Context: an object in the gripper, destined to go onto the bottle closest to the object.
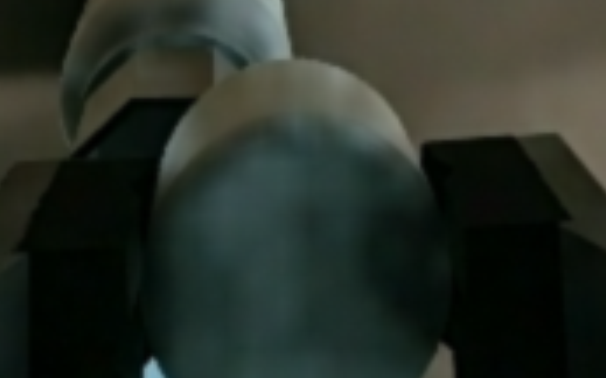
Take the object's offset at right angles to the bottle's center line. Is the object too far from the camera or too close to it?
Too close to the camera, by 0.8 mm.

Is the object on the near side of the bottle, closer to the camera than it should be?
Yes

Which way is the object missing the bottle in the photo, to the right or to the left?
It's missing it to the right.

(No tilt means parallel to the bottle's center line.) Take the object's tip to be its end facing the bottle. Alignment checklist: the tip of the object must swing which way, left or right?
left

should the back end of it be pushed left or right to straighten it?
right

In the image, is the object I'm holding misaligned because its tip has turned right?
Yes

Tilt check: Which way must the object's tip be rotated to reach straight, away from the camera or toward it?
The tip must be rotated 9° toward the camera.

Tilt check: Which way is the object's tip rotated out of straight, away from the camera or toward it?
The tip is rotated 9° away from the camera.
